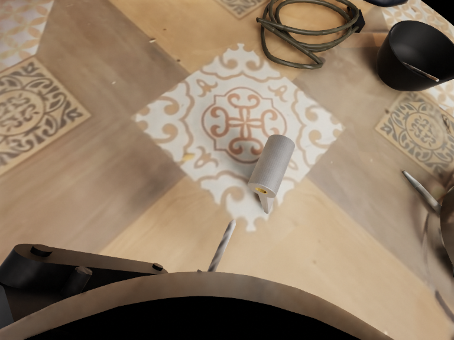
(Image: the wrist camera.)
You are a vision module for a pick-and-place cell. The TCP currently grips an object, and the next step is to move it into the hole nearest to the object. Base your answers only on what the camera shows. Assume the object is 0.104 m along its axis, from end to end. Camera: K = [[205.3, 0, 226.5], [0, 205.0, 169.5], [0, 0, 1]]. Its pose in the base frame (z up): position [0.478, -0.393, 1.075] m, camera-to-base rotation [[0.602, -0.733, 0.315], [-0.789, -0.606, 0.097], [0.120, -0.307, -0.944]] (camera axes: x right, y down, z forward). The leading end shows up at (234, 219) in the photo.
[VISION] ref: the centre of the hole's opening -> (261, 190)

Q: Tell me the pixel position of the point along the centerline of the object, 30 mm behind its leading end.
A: (216, 259)
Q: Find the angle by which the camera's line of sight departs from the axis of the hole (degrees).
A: 72.0°
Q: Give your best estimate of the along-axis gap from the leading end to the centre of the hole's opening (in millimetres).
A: 28.8 mm
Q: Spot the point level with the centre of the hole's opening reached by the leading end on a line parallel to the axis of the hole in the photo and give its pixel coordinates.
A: (249, 186)
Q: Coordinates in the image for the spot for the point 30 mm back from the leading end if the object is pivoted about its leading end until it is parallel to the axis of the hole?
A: (216, 259)
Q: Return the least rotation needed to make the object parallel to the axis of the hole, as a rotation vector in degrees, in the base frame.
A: [-1, 3, 0]
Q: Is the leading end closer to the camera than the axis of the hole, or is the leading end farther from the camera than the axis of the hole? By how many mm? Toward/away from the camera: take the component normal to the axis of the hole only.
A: Hard to tell from this view: somewhere between 1.0 mm closer and 10.0 mm farther. A closer look or another angle would help.
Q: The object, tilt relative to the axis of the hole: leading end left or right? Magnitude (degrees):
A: 0.0°
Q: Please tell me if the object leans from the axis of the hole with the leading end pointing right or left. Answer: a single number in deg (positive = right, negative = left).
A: 0.0
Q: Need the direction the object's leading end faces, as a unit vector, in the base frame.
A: [0.98, 0.22, 0.05]
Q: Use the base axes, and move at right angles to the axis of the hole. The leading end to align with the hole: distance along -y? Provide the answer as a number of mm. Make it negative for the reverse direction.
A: 9.4
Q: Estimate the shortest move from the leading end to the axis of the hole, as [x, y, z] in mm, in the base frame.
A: [2.0, -9.4, 3.0]
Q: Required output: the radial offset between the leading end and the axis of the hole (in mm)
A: 10.1 mm
